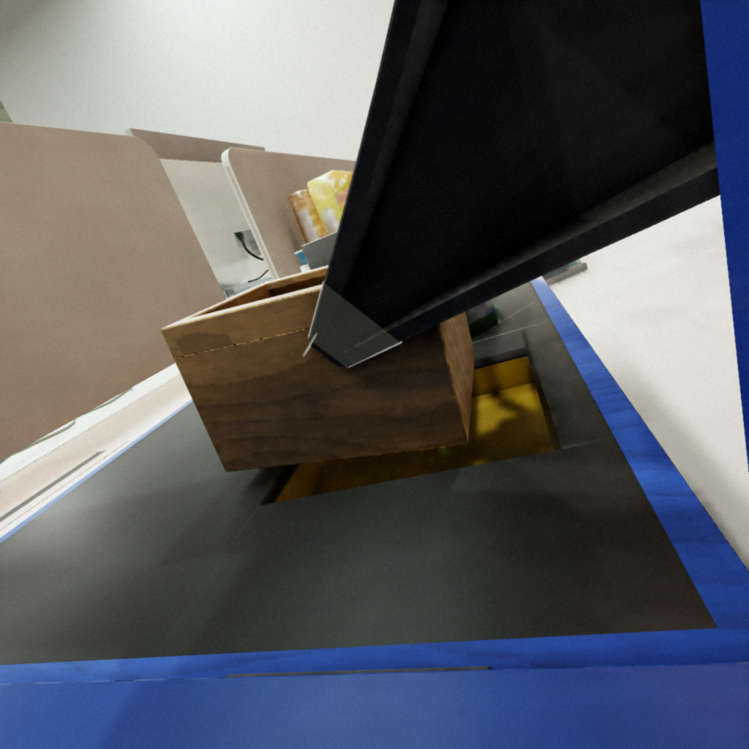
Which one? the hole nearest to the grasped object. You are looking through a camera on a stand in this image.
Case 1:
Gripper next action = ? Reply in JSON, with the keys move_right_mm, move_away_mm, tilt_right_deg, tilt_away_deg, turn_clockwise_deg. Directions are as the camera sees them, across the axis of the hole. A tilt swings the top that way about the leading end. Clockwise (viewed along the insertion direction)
{"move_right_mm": 10.1, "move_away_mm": -9.0, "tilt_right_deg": -5, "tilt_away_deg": 2, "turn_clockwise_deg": -1}
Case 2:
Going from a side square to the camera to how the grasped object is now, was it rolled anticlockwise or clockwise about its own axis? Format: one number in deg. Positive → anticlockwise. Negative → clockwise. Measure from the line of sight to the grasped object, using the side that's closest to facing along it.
-22
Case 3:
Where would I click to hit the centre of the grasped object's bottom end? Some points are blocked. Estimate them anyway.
(363, 408)
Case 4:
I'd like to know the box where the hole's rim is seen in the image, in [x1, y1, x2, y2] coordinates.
[260, 346, 559, 504]
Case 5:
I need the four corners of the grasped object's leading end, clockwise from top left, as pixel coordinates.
(303, 386), (475, 356), (468, 445), (224, 472)
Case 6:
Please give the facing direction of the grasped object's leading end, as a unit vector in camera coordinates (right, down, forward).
[0.27, 0.91, 0.33]
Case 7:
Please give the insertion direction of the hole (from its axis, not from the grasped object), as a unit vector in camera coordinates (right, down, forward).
[0.35, 0.89, 0.29]
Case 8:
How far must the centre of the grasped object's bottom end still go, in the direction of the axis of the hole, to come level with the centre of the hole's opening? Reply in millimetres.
3 mm
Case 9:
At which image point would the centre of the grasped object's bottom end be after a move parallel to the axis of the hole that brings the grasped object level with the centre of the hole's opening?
(367, 417)
